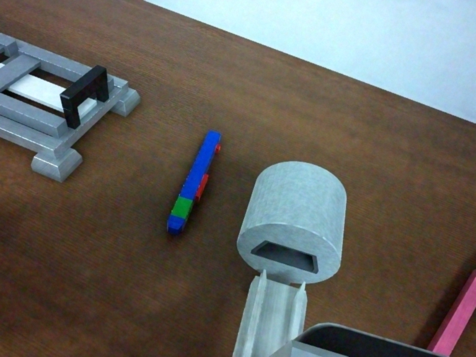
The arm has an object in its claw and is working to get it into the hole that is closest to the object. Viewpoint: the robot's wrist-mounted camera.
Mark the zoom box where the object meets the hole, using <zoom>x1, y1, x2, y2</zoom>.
<zoom>190, 167, 380, 357</zoom>
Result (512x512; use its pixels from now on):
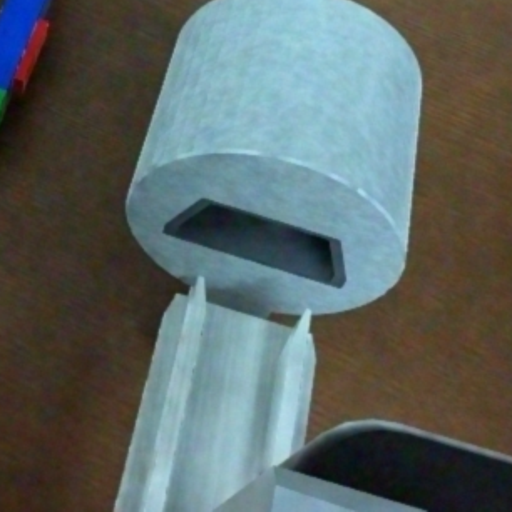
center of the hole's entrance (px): (260, 240)
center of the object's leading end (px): (248, 305)
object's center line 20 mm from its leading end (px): (229, 404)
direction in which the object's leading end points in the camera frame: [0.25, -0.71, 0.66]
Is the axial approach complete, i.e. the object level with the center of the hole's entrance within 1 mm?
no
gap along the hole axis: 12.5 mm
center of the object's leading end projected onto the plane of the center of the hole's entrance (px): (259, 250)
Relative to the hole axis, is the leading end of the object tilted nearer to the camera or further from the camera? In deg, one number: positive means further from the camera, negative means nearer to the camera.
-1
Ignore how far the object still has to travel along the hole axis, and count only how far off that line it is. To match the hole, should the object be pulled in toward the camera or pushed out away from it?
Pulled in
